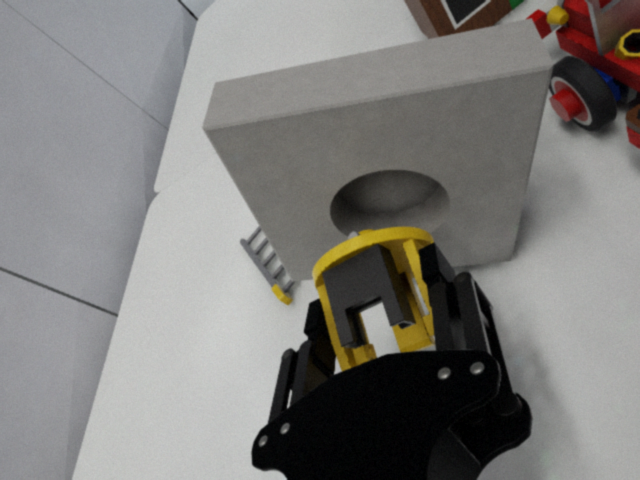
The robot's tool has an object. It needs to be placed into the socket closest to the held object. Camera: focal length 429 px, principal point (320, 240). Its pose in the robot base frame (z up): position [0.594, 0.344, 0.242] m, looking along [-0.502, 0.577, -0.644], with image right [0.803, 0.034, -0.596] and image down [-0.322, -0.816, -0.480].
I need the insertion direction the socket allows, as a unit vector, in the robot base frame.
[0.00, 1.00, 0.00]

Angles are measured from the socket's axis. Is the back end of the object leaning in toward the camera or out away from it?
away

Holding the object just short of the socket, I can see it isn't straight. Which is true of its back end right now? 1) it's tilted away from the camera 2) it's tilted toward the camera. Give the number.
1

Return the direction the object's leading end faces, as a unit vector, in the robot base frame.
[-0.15, 0.96, 0.24]

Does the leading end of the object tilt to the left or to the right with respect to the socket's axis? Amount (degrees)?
Left, 14°

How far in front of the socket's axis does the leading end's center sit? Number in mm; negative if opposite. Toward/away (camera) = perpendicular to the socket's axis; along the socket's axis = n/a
3.0

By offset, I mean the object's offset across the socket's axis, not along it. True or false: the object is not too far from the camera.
True

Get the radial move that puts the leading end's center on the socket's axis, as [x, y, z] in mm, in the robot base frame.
[10.0, 0.0, -8.8]

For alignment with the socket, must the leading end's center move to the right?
Yes

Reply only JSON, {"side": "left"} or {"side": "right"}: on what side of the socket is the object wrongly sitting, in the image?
{"side": "left"}

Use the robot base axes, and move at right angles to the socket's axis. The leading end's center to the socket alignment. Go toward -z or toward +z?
-z
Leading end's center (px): (364, 235)
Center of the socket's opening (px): (388, 211)
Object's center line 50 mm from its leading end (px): (396, 331)
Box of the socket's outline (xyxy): [330, 169, 450, 245]
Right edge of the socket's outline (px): (449, 207)
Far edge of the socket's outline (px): (389, 245)
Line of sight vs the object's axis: 63°
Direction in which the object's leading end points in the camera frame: [-0.23, -0.85, 0.47]
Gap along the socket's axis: 16.8 mm
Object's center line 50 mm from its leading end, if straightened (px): (367, 329)
